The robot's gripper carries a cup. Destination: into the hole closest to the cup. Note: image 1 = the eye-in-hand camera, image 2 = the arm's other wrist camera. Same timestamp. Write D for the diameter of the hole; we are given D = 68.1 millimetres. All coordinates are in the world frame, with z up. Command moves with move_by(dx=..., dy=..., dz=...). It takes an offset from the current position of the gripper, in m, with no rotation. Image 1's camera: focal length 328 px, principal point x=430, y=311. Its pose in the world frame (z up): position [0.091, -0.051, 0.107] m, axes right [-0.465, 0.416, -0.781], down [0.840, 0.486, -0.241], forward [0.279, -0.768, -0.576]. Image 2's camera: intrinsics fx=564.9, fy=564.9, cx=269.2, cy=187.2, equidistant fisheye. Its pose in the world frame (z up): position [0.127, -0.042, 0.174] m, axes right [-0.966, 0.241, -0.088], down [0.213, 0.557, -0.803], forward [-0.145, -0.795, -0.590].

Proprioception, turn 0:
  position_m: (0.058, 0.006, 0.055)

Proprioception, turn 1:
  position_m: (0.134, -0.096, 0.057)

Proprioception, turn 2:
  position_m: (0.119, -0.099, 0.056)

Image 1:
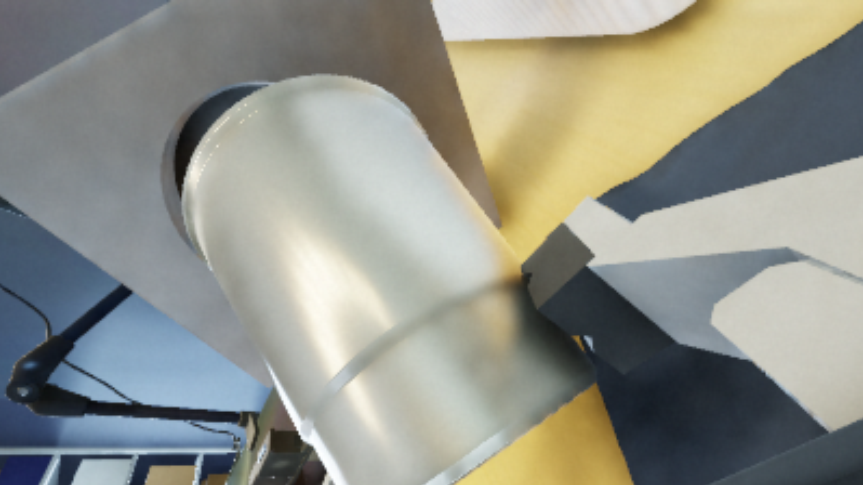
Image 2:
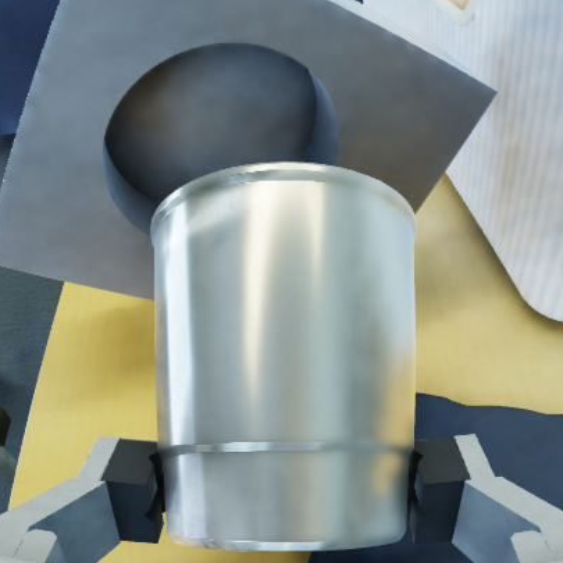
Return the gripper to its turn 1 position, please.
move_by(dx=0.015, dy=0.003, dz=0.001)
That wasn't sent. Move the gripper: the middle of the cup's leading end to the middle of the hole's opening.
move_by(dx=0.008, dy=-0.032, dz=0.005)
